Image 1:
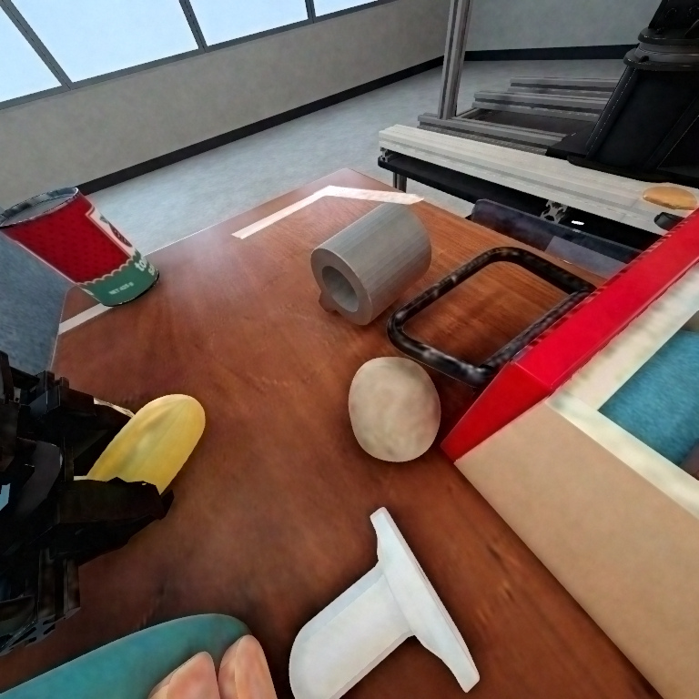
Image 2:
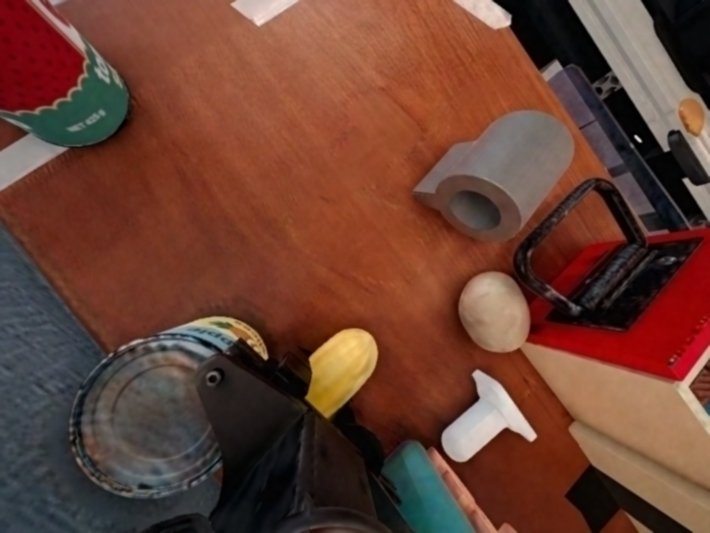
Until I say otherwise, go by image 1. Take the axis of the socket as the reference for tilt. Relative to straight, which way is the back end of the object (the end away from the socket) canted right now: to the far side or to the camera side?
Far side
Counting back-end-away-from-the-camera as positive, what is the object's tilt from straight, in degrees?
16 degrees
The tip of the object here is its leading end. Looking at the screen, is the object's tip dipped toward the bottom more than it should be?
No
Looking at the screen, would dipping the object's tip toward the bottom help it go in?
Yes
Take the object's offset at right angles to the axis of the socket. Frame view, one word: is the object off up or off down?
up
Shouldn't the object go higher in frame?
No
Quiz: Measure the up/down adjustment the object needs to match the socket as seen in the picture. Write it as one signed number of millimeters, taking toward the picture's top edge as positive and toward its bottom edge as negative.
-3 mm
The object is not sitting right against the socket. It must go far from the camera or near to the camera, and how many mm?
Far from the camera, by 1 mm.
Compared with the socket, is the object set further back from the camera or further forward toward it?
Further forward
